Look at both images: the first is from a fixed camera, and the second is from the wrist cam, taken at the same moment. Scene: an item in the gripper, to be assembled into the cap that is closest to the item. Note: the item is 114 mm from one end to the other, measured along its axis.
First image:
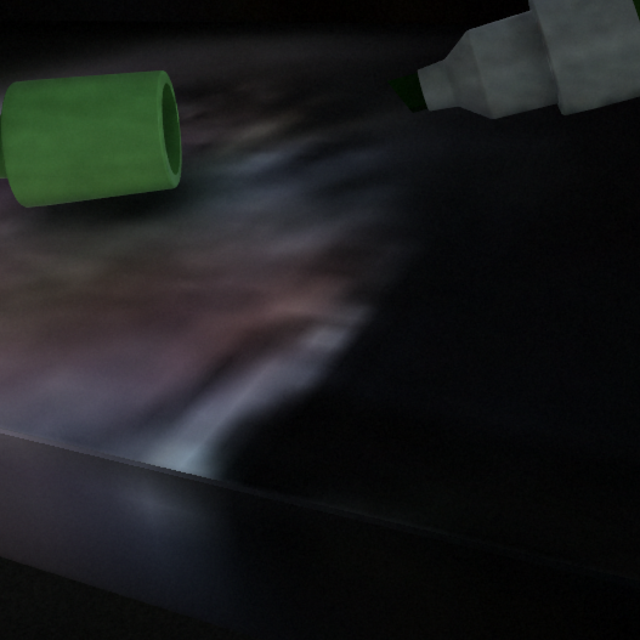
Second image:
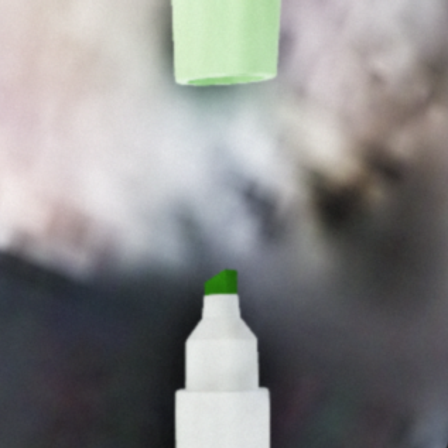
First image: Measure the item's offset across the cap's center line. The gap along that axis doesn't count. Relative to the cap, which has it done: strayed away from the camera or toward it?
toward
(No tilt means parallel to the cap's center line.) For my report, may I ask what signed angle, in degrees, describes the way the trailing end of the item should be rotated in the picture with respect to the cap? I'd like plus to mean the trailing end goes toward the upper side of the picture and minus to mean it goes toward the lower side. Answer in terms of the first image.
-9.7°
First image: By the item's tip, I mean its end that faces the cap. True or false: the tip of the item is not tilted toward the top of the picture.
True
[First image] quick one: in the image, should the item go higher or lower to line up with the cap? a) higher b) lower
b
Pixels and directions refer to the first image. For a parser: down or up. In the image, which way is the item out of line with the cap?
up
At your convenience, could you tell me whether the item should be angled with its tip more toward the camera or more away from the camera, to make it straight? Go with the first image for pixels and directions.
Toward
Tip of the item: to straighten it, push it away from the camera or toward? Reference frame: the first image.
Toward
